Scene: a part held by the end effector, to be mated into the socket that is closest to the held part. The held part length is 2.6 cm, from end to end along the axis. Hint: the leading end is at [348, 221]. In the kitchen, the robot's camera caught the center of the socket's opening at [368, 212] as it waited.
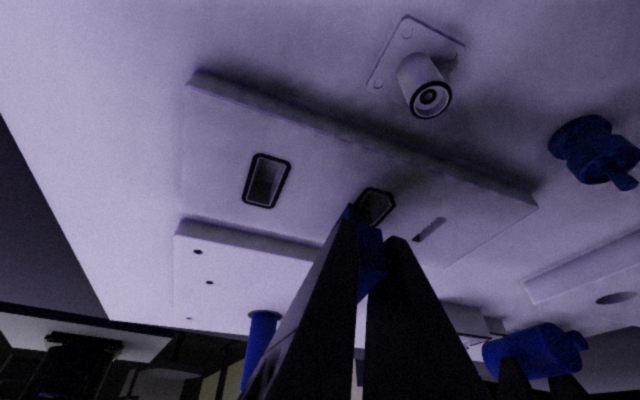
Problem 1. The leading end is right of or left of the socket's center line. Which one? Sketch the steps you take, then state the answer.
Leading end at [348, 221], socket at [368, 212]
Gap along the axis ≈ 1.3 mm
Pushed straight in, it lands at [348, 219]
Its miss has a component of 20.9 px left
Scale that way ≈ 2.82 px/mm
Offset = 20.9 / 2.82 = 7.4 mm
Final answer: Left
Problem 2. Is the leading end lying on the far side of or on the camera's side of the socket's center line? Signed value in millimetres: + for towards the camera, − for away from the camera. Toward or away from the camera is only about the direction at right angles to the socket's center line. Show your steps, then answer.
Leading end at [348, 221], socket at [368, 212]
Gap along the axis ≈ 1.3 mm
Pushed straight in, it lands at [348, 219]
Its miss has a component of 4.7 px away from the camera
Scale that way ≈ 1.73 px/mm
Offset = 4.7 / 1.73 = 2.7 mm
Final answer: -2.7
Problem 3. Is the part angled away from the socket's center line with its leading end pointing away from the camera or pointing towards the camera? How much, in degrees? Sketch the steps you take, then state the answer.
If it were straight, the part would be seen about 53° from end-on
It's seen about 46° from end-on
Its tail end leans 53 - 46 = 7° towards the camera, so its leading end points away from the camera
Final answer: 7° away
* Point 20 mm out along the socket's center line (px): [376, 263]
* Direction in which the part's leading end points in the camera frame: [0.06, -0.66, 0.75]
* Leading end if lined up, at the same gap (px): [369, 214]
